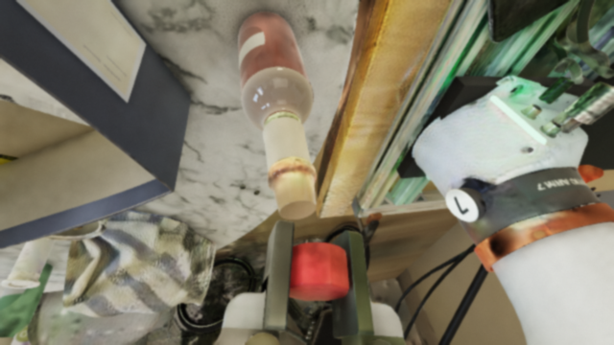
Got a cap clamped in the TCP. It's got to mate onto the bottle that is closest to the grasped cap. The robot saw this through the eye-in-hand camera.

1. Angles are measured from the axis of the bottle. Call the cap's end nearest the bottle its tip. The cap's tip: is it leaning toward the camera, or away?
away
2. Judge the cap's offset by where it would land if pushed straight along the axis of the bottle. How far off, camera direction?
6 mm too close to the camera.
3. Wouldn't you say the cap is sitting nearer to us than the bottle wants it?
Yes
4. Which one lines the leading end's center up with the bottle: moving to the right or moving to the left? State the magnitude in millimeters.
4 mm left
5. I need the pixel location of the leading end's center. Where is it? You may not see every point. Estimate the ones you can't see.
(315, 254)
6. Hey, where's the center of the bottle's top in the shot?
(298, 210)
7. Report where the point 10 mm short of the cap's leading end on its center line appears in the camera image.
(316, 280)
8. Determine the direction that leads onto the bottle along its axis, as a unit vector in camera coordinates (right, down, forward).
[-0.18, -0.78, 0.60]
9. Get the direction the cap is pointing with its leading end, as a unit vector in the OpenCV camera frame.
[0.01, -0.77, 0.63]
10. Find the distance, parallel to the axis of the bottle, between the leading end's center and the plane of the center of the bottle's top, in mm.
25 mm
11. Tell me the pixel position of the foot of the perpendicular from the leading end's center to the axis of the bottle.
(307, 261)
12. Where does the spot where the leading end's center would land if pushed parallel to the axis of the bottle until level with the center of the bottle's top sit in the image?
(304, 203)
